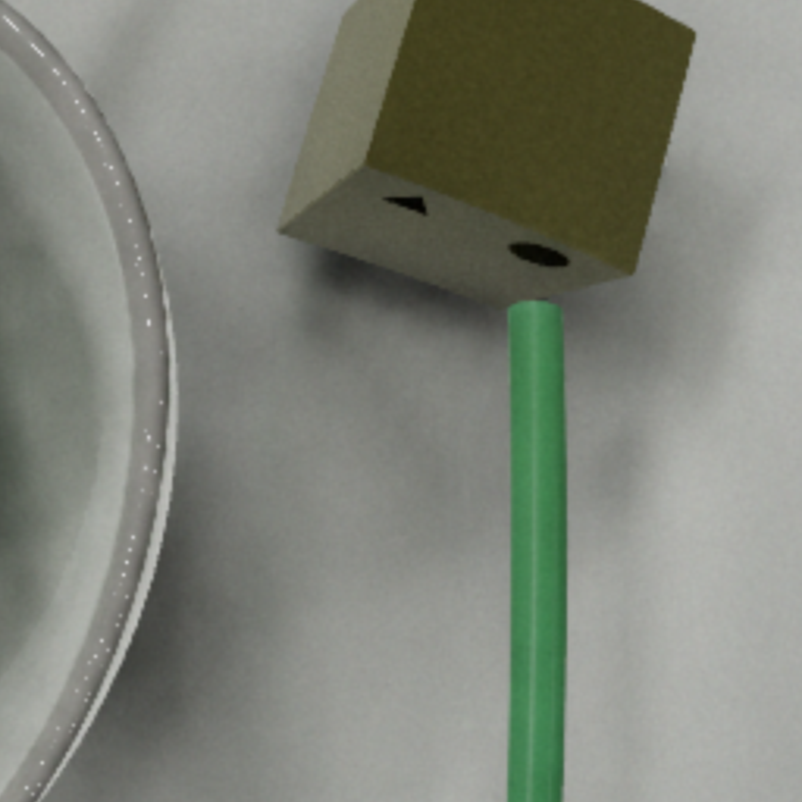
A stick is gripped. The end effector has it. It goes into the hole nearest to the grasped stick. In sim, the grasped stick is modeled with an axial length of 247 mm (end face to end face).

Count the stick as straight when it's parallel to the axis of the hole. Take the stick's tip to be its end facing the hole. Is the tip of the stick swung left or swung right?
It's swung left.
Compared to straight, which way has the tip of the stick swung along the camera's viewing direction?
Away from the camera
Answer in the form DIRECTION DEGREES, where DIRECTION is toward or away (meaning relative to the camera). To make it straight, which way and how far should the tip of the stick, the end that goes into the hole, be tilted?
toward 7.5
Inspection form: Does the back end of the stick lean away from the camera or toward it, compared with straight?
The back end leans 7.5° toward the camera.
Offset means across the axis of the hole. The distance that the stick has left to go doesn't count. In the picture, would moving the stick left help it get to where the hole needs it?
Yes
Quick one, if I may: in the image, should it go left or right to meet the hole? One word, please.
left
